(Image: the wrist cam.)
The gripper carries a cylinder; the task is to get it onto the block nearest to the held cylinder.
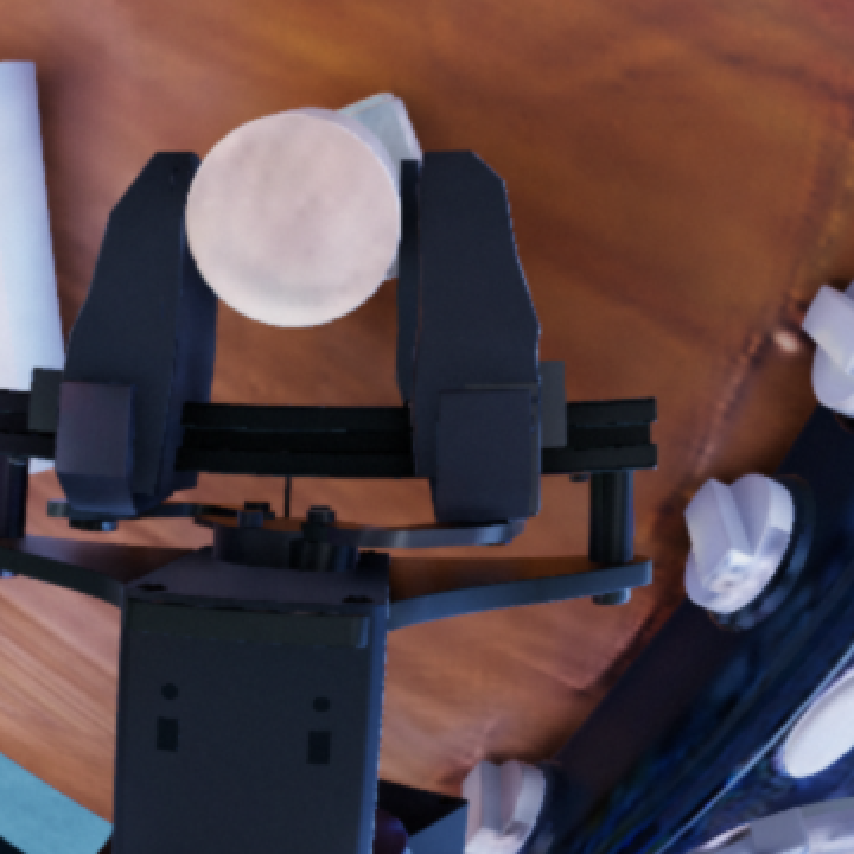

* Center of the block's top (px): (339,208)
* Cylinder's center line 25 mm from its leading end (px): (294,218)
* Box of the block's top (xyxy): [228, 95, 453, 314]
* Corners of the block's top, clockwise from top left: (228,160), (392,95), (453,257), (287,314)

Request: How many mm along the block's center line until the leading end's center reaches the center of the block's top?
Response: Can't tell exactly from nearly end-on: probably 0 to 9 mm. A side view would help.
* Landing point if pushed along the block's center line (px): (315,192)
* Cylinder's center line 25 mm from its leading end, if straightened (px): (277,219)

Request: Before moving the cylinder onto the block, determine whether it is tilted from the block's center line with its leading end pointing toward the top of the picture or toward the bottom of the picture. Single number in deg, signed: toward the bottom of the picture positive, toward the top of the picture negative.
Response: 1

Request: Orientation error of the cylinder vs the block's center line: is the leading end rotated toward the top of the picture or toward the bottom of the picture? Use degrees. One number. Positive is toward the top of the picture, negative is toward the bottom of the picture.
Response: -1

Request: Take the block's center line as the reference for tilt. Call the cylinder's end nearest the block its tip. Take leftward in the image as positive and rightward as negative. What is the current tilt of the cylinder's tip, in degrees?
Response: 6°

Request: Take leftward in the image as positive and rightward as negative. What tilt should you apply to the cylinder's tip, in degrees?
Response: -6°

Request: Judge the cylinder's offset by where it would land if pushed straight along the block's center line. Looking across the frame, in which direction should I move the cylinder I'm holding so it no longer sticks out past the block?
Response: To the right.

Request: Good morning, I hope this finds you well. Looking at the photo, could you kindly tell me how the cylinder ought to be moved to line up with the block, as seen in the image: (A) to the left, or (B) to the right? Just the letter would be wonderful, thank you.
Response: B

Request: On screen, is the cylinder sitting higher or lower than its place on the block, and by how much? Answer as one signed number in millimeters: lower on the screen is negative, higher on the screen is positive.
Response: +2.6 mm

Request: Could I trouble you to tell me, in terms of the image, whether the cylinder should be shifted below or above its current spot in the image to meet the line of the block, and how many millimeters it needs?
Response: Below, 2.6 mm
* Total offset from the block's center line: 5.0 mm
